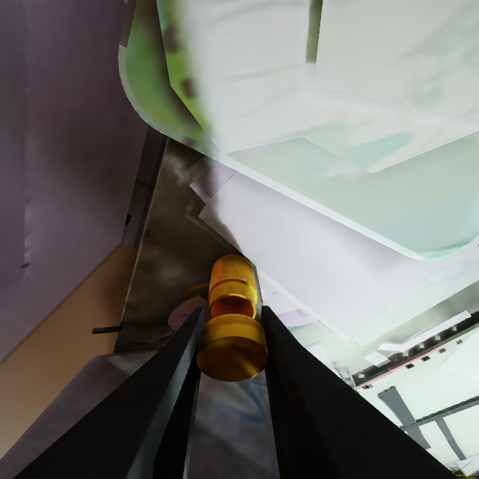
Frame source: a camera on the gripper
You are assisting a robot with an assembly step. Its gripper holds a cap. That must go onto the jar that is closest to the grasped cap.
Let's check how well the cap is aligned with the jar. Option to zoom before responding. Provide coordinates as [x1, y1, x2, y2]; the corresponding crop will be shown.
[160, 250, 280, 370]
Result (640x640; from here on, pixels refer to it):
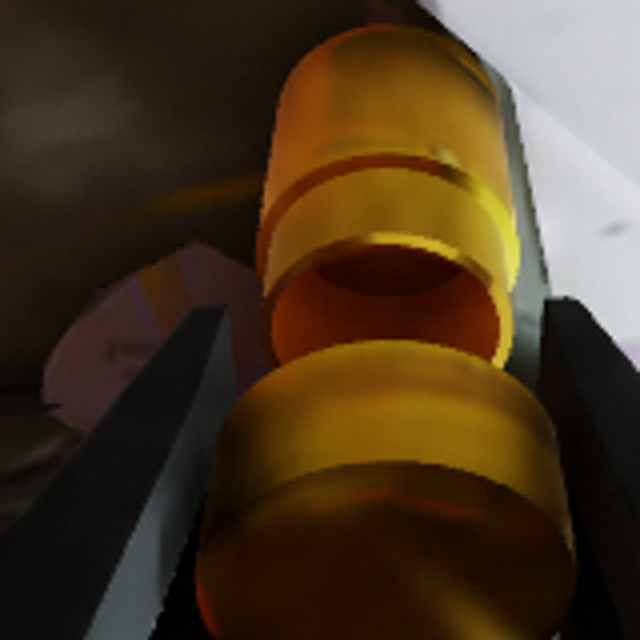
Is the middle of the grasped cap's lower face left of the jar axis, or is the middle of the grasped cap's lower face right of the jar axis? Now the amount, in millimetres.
0 mm
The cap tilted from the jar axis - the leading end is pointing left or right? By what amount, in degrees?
1 degree left
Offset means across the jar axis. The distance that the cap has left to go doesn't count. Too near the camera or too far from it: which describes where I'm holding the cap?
Too near the camera.
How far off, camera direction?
2 mm too close to the camera.
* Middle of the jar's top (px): (386, 333)
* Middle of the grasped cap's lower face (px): (386, 468)
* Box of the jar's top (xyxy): [259, 234, 512, 423]
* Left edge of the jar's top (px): (257, 332)
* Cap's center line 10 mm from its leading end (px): (387, 582)
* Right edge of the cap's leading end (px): (558, 466)
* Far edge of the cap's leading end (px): (385, 580)
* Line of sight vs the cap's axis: 51 degrees
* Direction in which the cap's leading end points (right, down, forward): [-0.03, -0.45, 0.89]
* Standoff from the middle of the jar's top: 17 mm
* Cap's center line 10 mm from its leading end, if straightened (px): (385, 581)
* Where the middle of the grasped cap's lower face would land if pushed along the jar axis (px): (388, 314)
